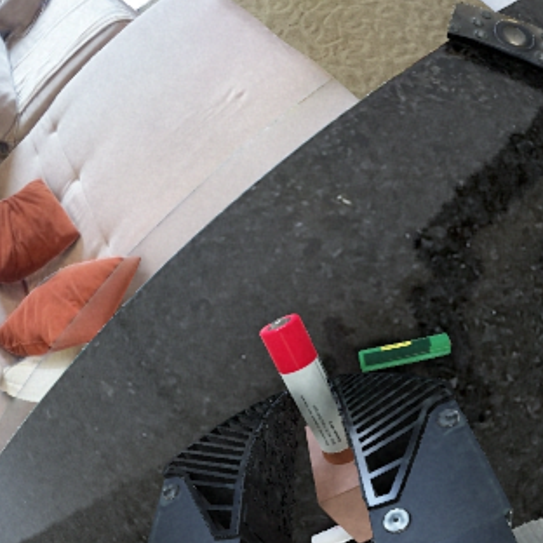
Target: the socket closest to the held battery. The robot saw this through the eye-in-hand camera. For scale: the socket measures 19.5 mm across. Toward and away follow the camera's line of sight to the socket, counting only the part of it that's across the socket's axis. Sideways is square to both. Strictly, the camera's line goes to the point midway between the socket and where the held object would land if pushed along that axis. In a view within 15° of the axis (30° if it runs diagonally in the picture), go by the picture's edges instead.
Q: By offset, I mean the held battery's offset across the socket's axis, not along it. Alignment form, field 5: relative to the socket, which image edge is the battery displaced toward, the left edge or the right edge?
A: Left edge

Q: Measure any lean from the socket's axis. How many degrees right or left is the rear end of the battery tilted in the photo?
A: 6° right.

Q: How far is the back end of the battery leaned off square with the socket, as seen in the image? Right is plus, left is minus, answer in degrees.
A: 6°

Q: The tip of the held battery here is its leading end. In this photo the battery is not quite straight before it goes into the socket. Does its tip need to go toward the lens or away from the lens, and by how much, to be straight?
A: Away from the lens, 8°

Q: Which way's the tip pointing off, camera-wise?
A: Toward the camera.

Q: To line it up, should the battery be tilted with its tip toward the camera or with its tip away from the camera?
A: Tilt it 8° with its tip away from the camera.

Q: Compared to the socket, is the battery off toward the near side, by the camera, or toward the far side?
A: Toward the far side, 2 mm.
